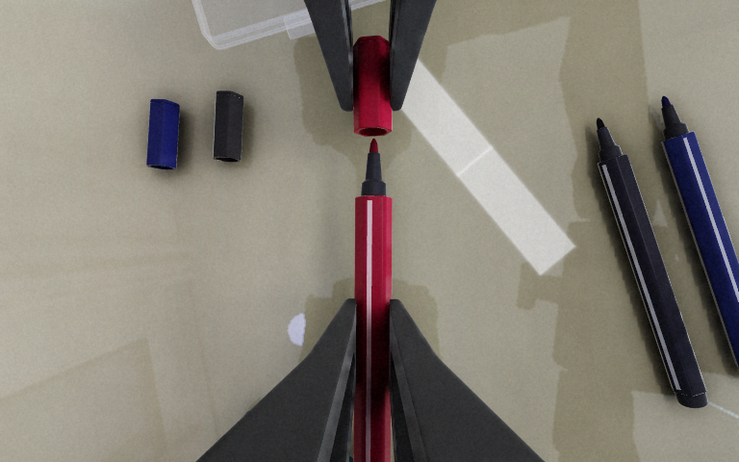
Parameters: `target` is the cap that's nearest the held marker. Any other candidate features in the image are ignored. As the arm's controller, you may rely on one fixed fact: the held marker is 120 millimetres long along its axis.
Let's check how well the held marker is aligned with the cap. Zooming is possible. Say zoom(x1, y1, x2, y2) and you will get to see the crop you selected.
zoom(280, 120, 410, 250)
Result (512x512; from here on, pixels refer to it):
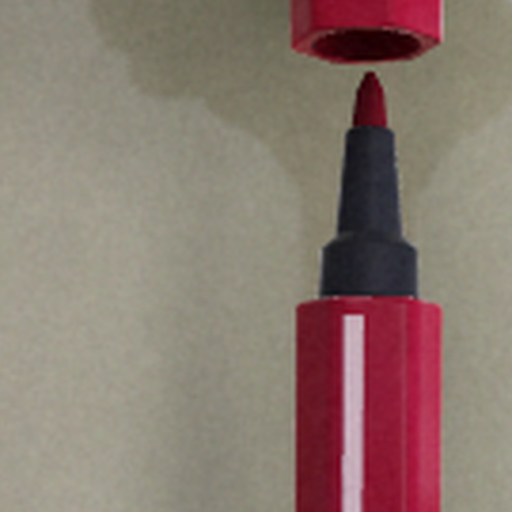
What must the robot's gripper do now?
It's lined up and straight, so guide it straight in.
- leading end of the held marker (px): (370, 70)
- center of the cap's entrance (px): (366, 46)
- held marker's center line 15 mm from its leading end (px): (369, 269)
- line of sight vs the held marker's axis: 75 deg
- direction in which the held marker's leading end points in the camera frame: [0.01, -1.00, 0.01]
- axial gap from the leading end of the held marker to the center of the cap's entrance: 2 mm
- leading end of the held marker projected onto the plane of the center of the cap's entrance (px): (370, 44)
